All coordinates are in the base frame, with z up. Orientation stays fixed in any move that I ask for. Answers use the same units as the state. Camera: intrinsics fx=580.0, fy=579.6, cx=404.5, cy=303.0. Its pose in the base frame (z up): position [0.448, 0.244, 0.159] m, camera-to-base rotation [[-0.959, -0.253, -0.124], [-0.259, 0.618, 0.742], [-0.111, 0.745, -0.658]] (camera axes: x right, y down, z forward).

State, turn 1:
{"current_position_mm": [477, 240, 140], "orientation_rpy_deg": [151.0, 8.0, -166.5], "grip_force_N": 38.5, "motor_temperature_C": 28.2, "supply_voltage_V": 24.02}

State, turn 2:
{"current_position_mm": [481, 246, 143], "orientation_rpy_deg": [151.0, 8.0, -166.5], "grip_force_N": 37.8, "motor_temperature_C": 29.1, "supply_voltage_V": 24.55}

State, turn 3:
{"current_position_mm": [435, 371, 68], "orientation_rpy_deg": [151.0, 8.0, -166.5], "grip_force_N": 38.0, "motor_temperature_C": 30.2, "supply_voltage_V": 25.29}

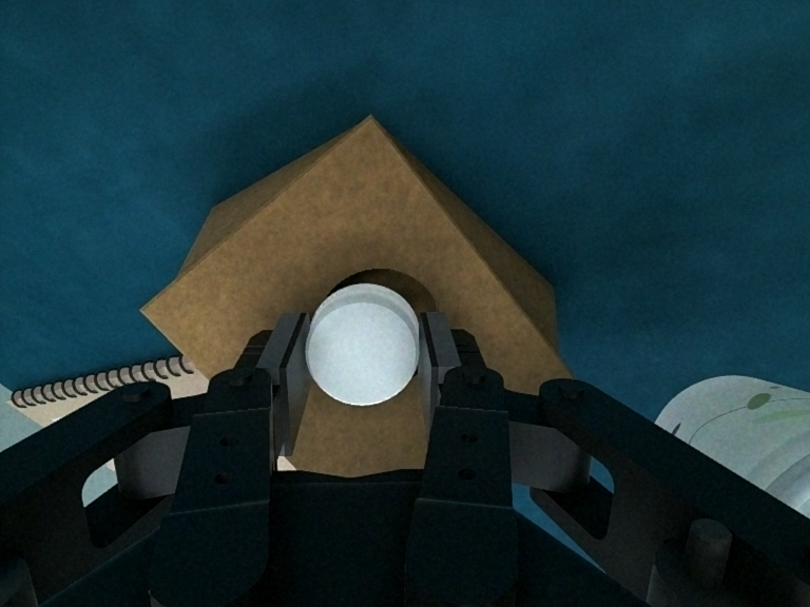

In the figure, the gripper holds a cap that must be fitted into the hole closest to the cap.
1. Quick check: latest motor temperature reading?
30.2 C

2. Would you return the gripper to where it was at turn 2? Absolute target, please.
[481, 246, 143]
